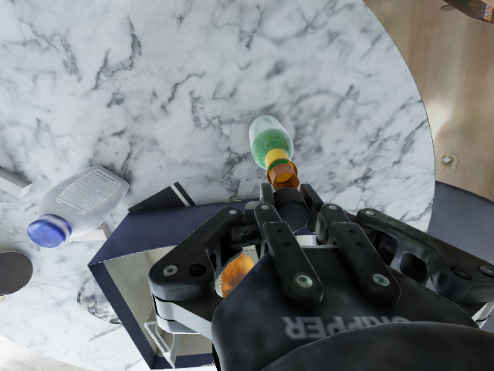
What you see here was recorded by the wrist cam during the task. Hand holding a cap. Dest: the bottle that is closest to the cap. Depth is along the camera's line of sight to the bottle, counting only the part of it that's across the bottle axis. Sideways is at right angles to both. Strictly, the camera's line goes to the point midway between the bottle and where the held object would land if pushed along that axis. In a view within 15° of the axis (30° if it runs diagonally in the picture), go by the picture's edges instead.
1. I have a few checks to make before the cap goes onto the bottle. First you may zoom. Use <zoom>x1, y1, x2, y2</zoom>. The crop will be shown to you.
<zoom>230, 140, 330, 240</zoom>
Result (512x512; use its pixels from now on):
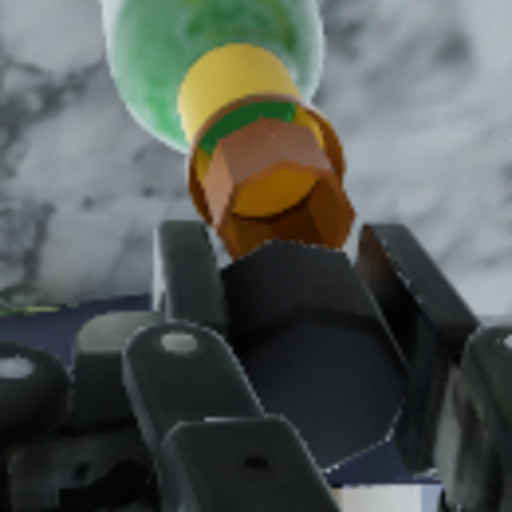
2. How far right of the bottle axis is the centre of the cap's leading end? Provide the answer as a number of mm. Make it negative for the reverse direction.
-5.3
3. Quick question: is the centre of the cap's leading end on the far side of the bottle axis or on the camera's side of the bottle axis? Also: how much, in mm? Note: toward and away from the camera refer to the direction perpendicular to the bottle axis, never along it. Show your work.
Leading end at (282, 314), bottle at (286, 224)
Gap along the axis ≈ 15.0 mm
Pushed straight on, it lands at (265, 265)
Its miss has a component of 31.9 px away from the camera
Scale that way ≈ 5.5 px/mm
Offset = 31.9 / 5.5 = 5.8 mm
=> 5.8 mm to the far side
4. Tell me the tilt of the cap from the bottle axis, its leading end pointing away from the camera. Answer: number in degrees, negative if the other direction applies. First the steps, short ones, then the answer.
Leading end at (282, 314)
20 mm back along its center line: (310, 392)
If it were straight, that would be at (310, 394)
The difference has a component of 1.9 px towards the camera
At about 6.17 px/mm, that's 1.9 / 6.17 = 0.3 mm
Its back end leans asin(0.3 / 20) = 1° that way, so its leading end points away from the camera
=> 1
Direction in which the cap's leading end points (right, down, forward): [-0.02, -0.44, 0.90]
